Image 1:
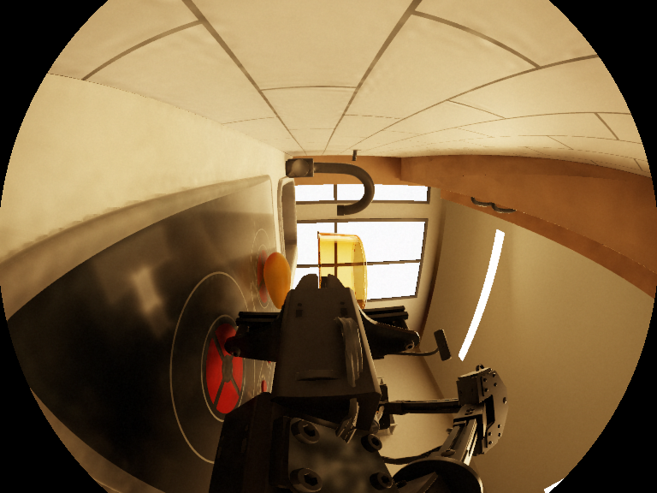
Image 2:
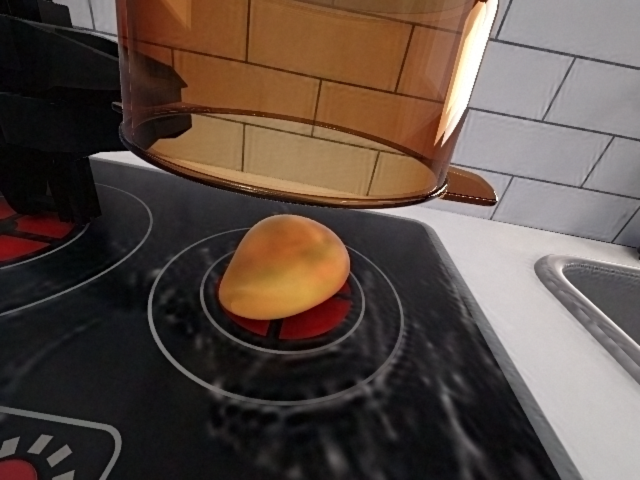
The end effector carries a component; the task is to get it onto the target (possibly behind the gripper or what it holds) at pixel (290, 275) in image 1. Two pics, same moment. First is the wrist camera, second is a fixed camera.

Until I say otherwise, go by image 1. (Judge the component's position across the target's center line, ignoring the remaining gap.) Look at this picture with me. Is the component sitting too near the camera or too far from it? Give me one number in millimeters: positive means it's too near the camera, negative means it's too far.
+2 mm
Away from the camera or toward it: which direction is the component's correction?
Away from the camera.
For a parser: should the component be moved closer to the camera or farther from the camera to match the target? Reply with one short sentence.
It should be moved farther from the camera.
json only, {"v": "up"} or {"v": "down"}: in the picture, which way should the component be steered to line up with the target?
{"v": "up"}
